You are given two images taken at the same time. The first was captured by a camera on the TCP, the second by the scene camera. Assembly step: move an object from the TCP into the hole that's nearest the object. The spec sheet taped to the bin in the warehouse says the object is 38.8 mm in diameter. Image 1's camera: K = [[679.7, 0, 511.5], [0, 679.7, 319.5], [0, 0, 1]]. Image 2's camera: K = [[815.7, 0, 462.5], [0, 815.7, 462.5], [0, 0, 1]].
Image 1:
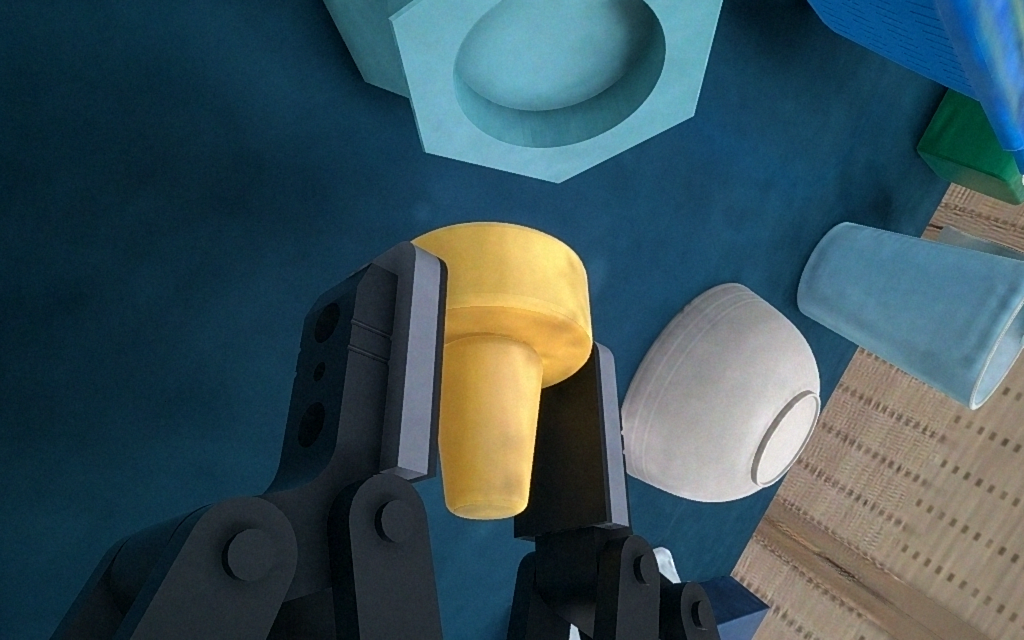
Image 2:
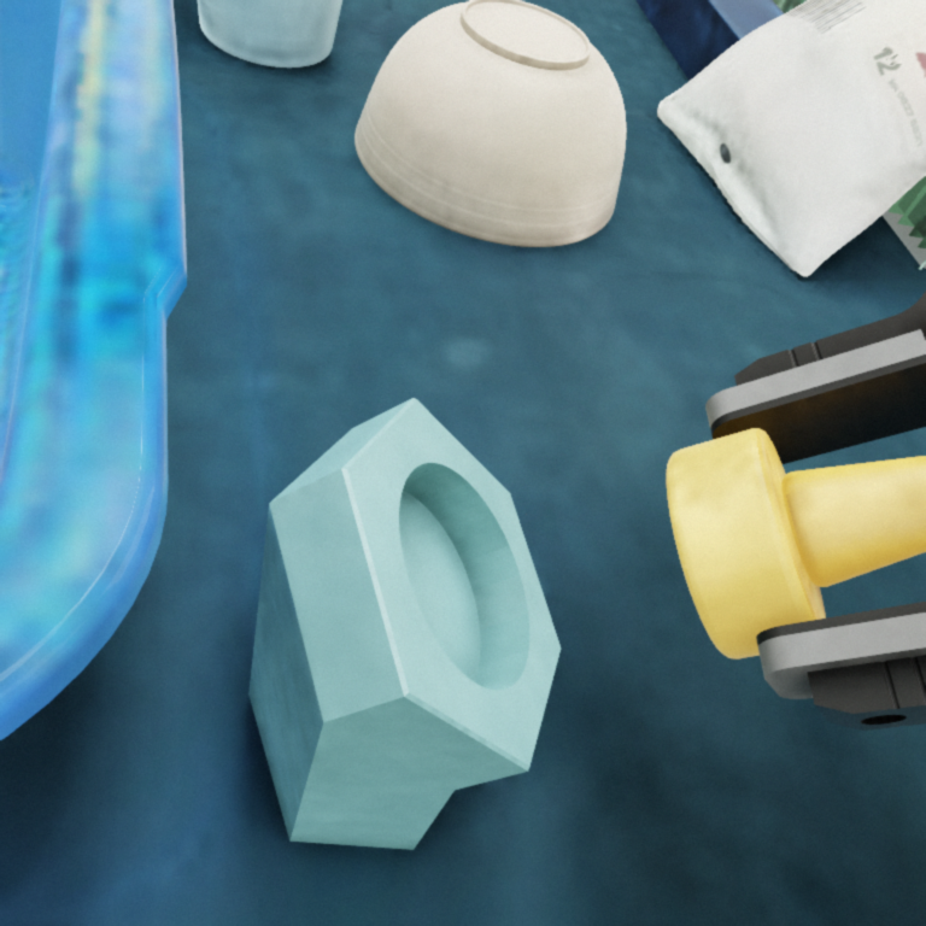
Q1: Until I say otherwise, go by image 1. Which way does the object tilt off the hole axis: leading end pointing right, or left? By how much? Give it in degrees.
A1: Right, 5°
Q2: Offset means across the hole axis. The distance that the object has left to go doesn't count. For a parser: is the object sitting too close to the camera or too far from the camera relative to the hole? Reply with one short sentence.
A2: It is too far from the camera.
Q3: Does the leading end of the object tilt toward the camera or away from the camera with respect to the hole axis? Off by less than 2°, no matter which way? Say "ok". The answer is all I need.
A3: Away
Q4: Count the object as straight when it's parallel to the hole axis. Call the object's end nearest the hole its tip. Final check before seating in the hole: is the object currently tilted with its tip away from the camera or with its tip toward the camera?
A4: It is tilted with its tip 3° away from the camera.
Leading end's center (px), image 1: (486,278)
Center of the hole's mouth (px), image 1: (559,74)
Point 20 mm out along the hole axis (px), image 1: (575,153)
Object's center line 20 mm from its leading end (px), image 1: (486,372)
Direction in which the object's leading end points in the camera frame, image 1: [-0.02, -0.87, 0.49]
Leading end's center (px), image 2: (699,553)
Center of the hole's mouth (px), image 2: (470,572)
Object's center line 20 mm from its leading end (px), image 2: (813,527)
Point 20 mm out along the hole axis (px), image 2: (569,533)
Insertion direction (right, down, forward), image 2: [-0.83, 0.38, 0.41]
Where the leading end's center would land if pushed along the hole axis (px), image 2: (537,610)
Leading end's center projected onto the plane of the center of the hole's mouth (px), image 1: (470,144)
